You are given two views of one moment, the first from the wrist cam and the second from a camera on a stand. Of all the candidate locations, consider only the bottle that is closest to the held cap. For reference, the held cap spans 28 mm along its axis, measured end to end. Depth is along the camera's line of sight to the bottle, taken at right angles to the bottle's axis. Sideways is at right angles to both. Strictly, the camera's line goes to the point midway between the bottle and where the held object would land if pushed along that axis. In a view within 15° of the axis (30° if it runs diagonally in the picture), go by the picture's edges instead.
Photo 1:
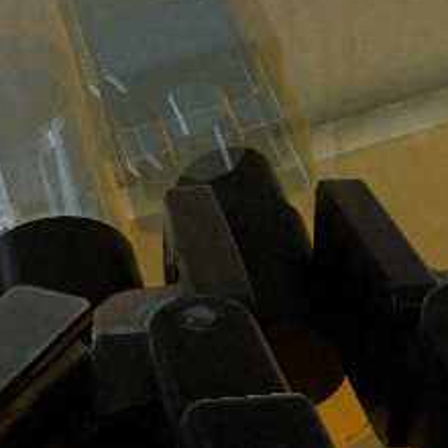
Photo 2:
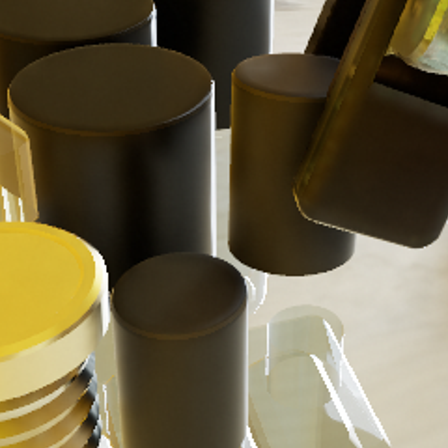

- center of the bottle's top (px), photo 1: (209, 152)
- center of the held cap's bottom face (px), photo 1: (246, 240)
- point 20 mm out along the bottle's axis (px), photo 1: (243, 235)
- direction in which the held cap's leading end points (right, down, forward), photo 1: [-0.04, -0.61, 0.79]
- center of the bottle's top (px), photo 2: (305, 329)
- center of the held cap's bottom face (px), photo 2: (292, 242)
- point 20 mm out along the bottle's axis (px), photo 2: (310, 229)
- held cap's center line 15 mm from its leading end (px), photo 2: (297, 153)
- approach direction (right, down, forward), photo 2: [-0.10, 0.87, 0.48]
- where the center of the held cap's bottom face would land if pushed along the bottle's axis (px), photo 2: (289, 336)
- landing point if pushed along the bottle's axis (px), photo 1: (215, 163)
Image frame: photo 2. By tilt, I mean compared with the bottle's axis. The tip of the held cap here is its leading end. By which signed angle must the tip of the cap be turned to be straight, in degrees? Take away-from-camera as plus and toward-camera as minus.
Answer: +7°
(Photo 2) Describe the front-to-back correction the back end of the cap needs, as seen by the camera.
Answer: Leaning toward the camera
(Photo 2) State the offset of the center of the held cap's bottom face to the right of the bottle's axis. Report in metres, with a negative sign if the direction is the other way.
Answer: -0.003
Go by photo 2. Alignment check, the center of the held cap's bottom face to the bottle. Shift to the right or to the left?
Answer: right
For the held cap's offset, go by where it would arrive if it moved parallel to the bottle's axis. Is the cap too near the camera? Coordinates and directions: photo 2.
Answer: Yes
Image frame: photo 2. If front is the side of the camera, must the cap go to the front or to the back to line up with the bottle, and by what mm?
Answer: To the back, 2 mm.
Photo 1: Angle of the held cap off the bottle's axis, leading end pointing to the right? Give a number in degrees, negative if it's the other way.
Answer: +5
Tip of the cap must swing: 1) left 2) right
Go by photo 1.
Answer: 1
